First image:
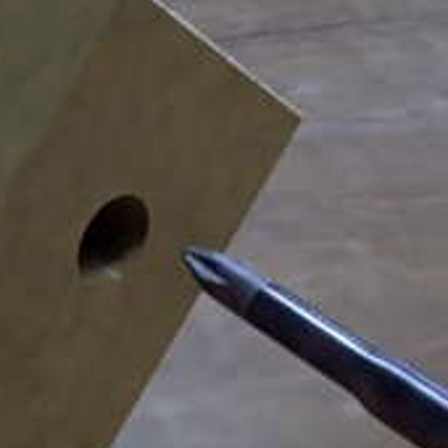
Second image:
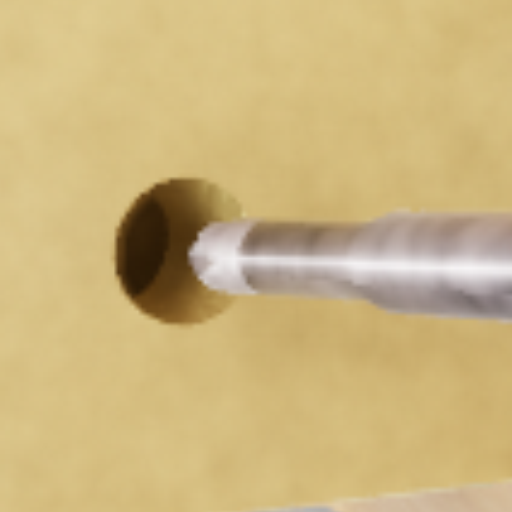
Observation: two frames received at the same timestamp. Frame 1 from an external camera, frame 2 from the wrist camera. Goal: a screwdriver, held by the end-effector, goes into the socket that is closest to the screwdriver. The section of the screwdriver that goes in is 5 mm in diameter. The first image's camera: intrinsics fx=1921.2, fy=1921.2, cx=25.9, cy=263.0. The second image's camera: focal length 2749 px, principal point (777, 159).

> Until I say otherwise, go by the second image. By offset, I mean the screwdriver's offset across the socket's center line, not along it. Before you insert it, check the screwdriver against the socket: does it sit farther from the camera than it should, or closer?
Closer

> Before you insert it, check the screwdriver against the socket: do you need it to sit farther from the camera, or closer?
Farther

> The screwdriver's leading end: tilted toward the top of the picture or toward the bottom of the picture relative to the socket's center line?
down

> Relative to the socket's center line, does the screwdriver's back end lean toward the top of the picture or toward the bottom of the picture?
up

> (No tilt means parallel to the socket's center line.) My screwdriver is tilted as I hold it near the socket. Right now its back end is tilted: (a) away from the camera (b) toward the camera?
a
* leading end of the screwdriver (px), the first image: (186, 253)
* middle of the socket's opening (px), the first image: (113, 240)
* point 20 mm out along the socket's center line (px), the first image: (250, 320)
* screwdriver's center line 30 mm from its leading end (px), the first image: (406, 400)
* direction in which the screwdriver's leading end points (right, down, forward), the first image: [-0.66, -0.48, 0.59]
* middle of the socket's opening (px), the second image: (185, 251)
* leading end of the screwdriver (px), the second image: (197, 254)
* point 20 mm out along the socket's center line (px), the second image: (303, 270)
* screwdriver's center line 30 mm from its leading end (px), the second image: (419, 262)
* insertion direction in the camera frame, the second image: [-0.57, -0.03, 0.82]
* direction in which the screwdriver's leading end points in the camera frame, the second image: [-0.61, 0.01, 0.79]
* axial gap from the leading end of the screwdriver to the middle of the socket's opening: 8.8 mm
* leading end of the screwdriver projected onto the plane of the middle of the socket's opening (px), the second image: (149, 246)
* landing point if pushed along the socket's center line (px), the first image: (128, 219)

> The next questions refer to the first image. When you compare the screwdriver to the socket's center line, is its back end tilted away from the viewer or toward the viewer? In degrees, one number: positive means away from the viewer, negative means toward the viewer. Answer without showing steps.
+2.4

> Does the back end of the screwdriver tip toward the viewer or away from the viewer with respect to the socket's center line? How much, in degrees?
away, 2.4°
